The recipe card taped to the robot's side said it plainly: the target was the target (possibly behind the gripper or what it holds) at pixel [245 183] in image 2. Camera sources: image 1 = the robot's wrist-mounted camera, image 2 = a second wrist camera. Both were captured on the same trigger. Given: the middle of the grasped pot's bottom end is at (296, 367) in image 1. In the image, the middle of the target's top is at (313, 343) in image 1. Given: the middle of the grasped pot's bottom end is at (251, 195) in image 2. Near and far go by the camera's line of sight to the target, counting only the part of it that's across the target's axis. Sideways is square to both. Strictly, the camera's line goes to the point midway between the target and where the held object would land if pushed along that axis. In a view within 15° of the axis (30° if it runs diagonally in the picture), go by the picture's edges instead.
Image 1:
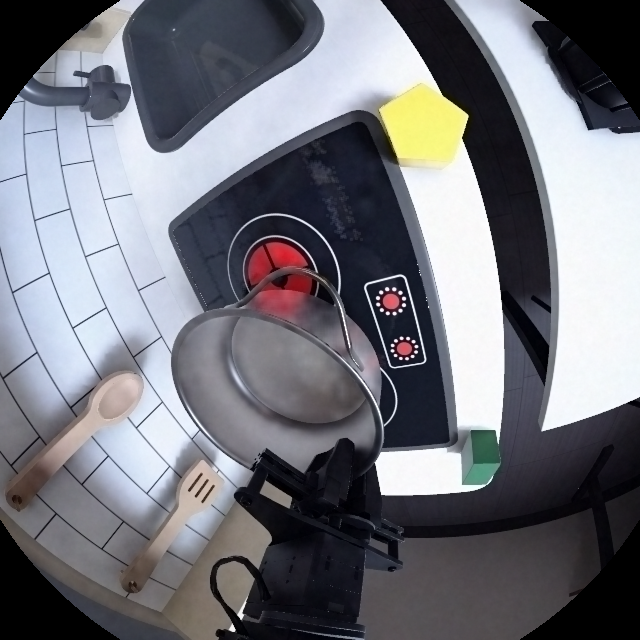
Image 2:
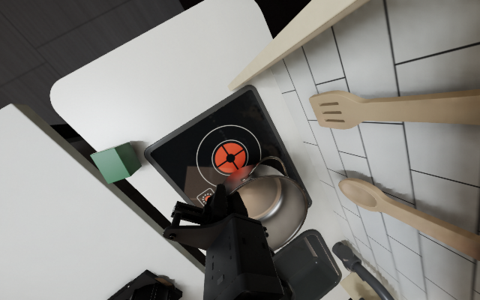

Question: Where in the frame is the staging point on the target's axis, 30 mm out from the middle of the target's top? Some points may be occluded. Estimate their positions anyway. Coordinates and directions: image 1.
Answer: (298, 366)

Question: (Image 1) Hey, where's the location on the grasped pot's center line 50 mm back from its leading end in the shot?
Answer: (262, 419)

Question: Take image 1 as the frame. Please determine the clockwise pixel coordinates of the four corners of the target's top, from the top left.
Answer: (171, 230), (363, 118), (450, 442), (290, 446)

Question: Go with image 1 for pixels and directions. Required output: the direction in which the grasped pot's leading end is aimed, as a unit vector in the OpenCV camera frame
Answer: [0.28, -0.40, 0.87]

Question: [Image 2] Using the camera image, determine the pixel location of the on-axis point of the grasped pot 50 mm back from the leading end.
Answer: (264, 218)

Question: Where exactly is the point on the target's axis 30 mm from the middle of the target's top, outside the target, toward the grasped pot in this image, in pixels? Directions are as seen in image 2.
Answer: (251, 192)

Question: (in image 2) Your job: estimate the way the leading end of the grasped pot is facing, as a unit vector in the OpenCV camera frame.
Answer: [-0.23, -0.31, 0.92]

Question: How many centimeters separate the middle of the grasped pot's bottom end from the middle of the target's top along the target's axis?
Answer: 3.37 cm

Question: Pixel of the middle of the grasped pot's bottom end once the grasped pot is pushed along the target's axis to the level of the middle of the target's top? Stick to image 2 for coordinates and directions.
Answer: (245, 185)

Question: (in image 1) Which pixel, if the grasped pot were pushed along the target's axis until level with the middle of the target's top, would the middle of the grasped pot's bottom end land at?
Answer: (314, 340)

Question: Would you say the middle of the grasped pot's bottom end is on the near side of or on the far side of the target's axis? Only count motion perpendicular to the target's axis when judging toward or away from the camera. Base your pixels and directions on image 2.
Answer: far side

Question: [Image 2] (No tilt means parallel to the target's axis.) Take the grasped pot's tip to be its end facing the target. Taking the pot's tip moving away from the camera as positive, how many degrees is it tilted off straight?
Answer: -3°

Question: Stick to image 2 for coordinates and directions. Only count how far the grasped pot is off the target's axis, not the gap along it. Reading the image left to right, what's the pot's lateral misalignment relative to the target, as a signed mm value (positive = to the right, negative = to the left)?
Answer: -1.8 mm

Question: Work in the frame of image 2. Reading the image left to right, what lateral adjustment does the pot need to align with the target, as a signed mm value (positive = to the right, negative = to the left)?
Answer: +1.8 mm

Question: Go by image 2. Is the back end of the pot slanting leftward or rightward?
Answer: It slants leftward.

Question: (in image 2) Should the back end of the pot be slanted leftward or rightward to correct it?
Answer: It should be slanted rightward.

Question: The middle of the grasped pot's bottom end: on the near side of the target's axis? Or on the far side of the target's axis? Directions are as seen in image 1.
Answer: near side

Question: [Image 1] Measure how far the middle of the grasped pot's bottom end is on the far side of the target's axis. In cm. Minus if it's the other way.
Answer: -0.26
